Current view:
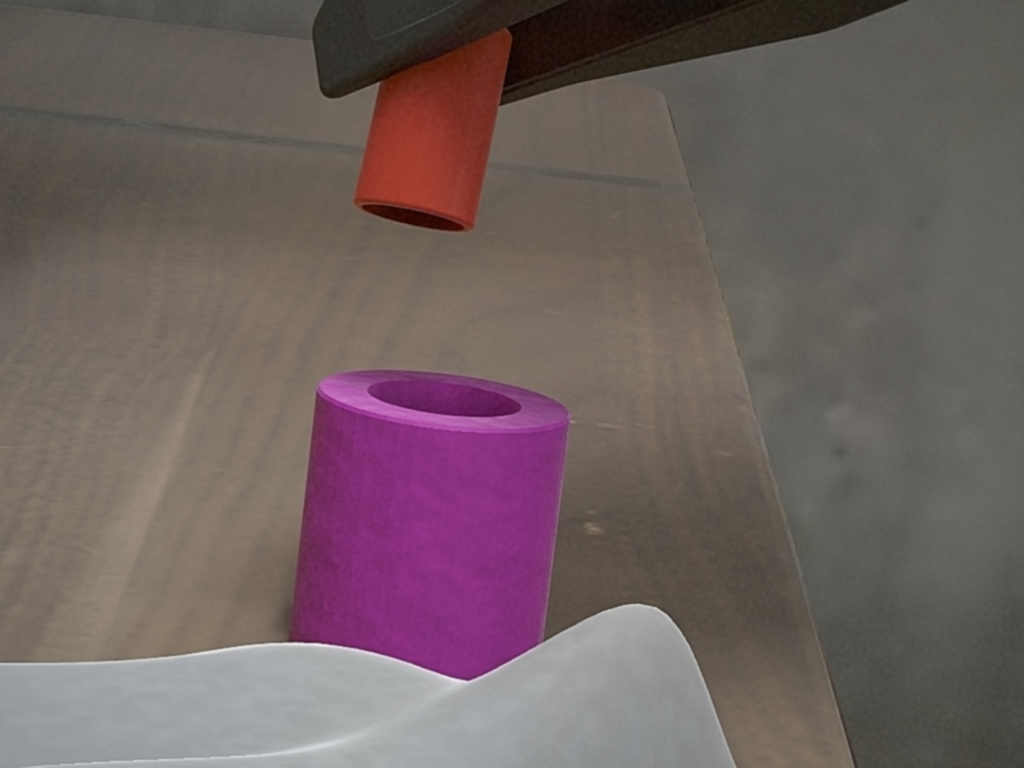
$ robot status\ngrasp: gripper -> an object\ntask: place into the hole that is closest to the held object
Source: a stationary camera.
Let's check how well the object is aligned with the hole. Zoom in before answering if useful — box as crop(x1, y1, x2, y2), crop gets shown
crop(150, 30, 770, 650)
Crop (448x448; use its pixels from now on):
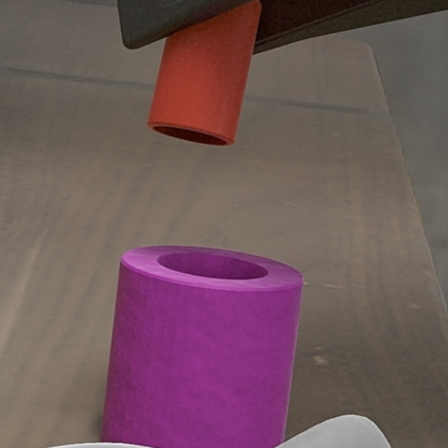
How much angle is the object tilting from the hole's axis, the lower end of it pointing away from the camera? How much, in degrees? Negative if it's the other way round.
-17
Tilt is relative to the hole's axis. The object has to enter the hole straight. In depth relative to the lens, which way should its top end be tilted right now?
Toward the lens
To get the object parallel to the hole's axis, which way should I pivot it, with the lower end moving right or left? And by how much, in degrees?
Right, 5 degrees
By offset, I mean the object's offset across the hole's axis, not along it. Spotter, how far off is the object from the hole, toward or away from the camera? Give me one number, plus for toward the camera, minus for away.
-2.2 mm
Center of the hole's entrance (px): (212, 266)
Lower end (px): (190, 135)
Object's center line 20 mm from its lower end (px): (210, 40)
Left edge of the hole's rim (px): (156, 259)
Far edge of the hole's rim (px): (213, 255)
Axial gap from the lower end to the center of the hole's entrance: 25.8 mm
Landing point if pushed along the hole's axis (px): (175, 259)
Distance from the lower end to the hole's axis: 7.9 mm
